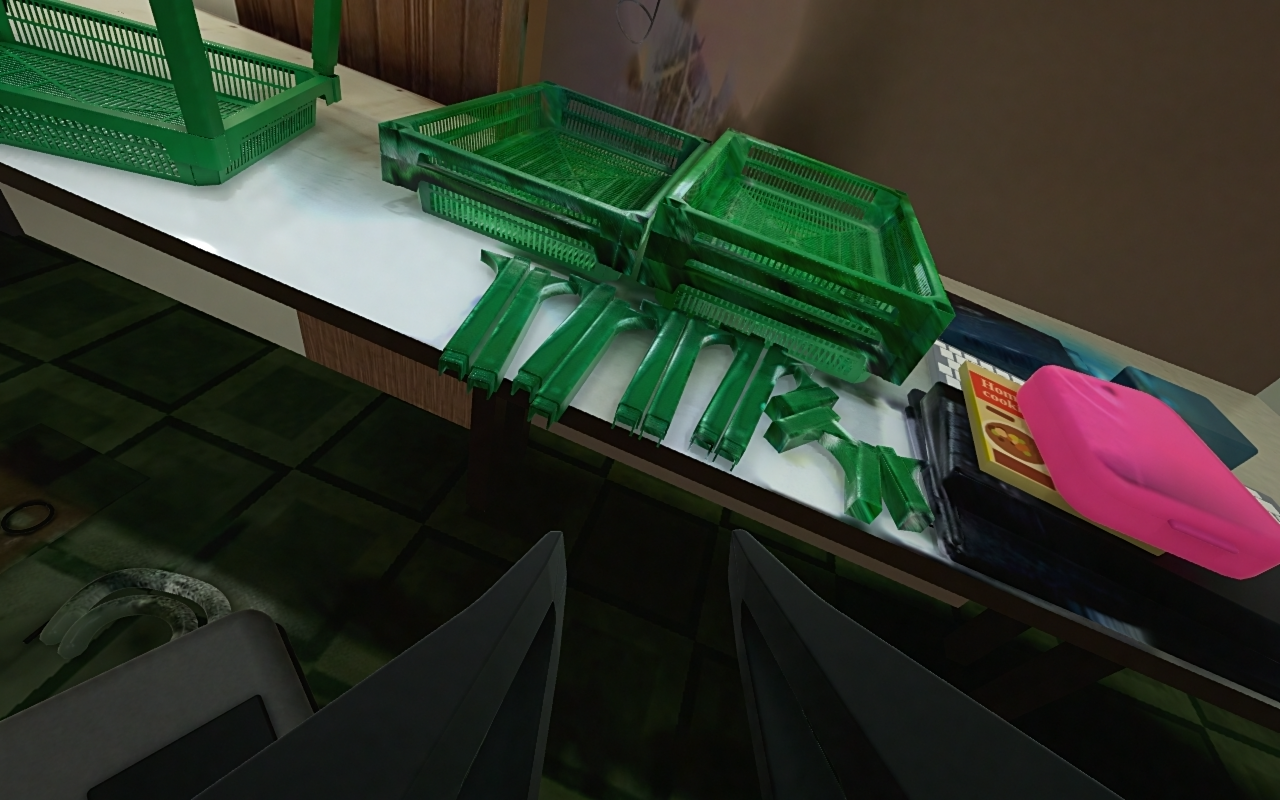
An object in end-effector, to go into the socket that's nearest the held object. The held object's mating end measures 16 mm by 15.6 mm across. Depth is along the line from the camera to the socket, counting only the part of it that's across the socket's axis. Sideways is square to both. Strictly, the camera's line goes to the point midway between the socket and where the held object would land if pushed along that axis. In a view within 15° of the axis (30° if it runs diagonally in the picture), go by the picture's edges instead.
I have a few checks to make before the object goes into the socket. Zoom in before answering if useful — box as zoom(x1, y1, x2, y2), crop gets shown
zoom(290, 0, 390, 100)
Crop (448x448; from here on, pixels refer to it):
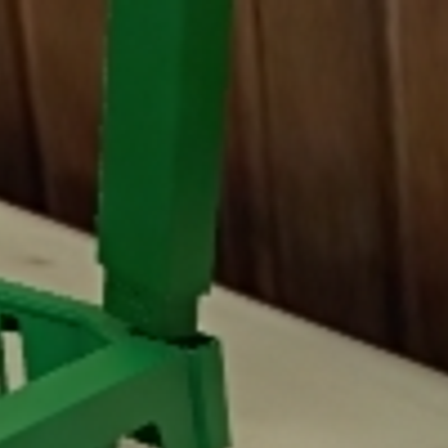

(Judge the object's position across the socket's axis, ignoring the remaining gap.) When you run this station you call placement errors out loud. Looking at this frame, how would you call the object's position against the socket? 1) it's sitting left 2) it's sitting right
1

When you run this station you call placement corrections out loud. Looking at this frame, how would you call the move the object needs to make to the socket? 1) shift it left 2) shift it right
2

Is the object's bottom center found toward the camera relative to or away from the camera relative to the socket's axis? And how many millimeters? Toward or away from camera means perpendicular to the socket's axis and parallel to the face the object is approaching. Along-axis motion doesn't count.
Unclear from this view: somewhere between 7.0 mm toward and 10.0 mm away. I'd look again from closer, or from another side.

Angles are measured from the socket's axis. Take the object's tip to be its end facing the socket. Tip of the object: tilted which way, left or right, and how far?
10.0° to the left

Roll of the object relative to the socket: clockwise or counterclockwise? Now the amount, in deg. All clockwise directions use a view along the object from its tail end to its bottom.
Can't tell exactly from this view: probably between 38.0° clockwise and 9.0° clockwise. I'd look again from closer, or from another side.

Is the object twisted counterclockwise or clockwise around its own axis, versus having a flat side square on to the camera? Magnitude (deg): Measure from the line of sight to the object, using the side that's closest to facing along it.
Can't tell exactly from this view: somewhere between 38.0° clockwise and 9.0° clockwise. I'd look again from closer, or from another side.

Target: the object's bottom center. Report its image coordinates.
(148, 322)

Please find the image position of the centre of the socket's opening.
(171, 334)

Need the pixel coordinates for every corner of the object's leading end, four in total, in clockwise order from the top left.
(99, 308), (139, 304), (196, 336), (157, 340)

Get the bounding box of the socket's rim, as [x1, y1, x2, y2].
[124, 319, 216, 349]

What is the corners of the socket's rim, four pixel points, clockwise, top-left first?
(124, 331), (150, 319), (216, 337), (191, 349)

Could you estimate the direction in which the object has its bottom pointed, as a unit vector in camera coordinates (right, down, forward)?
[-0.43, 0.68, 0.59]

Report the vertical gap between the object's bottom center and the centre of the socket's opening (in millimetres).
2.0
